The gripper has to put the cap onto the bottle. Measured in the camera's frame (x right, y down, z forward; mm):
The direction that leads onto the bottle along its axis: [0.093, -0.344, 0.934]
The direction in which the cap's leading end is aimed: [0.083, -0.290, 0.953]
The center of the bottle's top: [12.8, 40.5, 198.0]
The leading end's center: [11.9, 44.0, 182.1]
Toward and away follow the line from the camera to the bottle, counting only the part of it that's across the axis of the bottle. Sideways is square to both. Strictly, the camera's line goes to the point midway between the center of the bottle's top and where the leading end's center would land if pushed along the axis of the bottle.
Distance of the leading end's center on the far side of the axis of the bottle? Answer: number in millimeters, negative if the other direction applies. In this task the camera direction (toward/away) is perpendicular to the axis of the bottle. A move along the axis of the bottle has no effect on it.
-2
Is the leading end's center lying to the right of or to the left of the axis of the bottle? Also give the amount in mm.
0 mm
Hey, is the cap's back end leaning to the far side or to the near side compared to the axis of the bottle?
Near side
